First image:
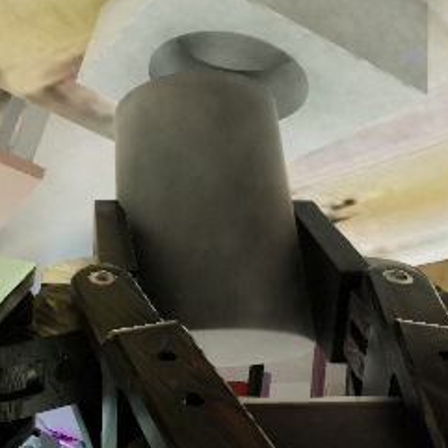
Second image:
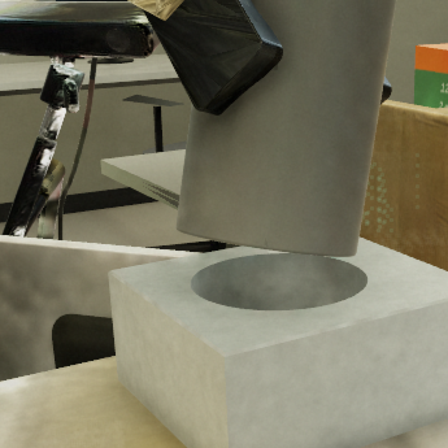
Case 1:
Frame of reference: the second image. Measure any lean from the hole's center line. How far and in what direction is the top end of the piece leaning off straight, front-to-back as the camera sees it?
12° away from the camera
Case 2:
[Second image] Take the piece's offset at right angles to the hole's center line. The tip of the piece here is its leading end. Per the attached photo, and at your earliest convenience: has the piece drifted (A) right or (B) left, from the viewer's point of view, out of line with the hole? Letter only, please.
B
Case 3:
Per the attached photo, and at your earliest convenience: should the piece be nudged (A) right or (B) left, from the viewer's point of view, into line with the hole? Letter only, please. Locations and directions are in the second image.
A
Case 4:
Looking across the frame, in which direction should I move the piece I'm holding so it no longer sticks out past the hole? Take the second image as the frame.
To the right.
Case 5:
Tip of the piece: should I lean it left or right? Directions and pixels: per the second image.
Right.
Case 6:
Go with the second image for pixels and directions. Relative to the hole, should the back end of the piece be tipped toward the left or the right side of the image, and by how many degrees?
Toward the left side, 10 degrees
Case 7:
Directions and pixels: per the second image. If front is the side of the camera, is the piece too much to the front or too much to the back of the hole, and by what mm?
Too much to the front, 6 mm.
